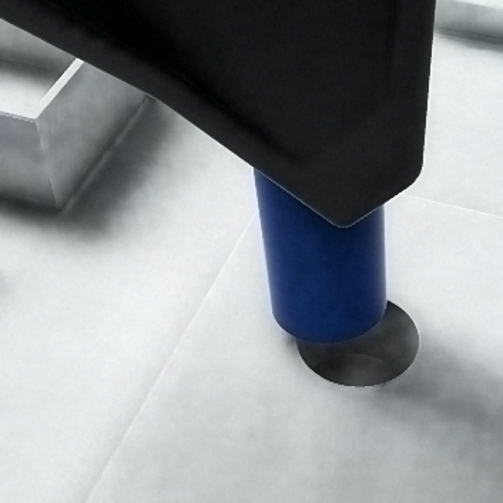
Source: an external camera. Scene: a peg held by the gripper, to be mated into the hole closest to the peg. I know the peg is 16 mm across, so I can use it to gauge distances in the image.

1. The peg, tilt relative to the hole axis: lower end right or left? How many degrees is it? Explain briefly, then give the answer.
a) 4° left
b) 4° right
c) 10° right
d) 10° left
Lower end at (329, 304)
10 mm back along its center line: (324, 249)
If it were straight, that would be at (329, 253)
The difference has a component of 5.0 px left
At about 7.57 px/mm, that's 5.0 / 7.57 = 0.7 mm
Its top leans asin(0.7 / 10) = 4° that way, so its lower end points right
Answer: b
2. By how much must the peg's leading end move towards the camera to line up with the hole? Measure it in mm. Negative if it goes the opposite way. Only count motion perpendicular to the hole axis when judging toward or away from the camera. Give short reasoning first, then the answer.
Lower end at (329, 304), hole at (357, 338)
Gap along the axis ≈ 3.3 mm
Pushed straight in, it lands at (328, 319)
Its miss has a component of 17.6 px away from the camera
Scale that way ≈ 5.38 px/mm
Offset = 17.6 / 5.38 = 3.3 mm
Answer: 3.3
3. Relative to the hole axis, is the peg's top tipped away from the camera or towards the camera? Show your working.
If it were straight, the peg would be seen about 42° from end-on
It's seen about 46° from end-on
Its top leans 46 - 42 = 4° away from the camera, so its lower end points towards the camera
Answer: away
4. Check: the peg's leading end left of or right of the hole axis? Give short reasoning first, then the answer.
Lower end at (329, 304), hole at (357, 338)
Gap along the axis ≈ 3.3 mm
Pushed straight in, it lands at (328, 319)
Its miss has a component of 29.2 px left
Scale that way ≈ 7.14 px/mm
Offset = 29.2 / 7.14 = 4.1 mm
Answer: left
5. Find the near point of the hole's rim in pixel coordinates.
(356, 386)
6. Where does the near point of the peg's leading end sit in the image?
(327, 345)
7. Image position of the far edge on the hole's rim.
(358, 293)
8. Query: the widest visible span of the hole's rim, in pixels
121 px
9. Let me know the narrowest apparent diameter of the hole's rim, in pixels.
92 px
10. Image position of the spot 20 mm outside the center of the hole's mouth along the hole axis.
(362, 234)
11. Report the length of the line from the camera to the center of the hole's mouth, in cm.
14.8 cm
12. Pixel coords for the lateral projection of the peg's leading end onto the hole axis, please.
(358, 322)
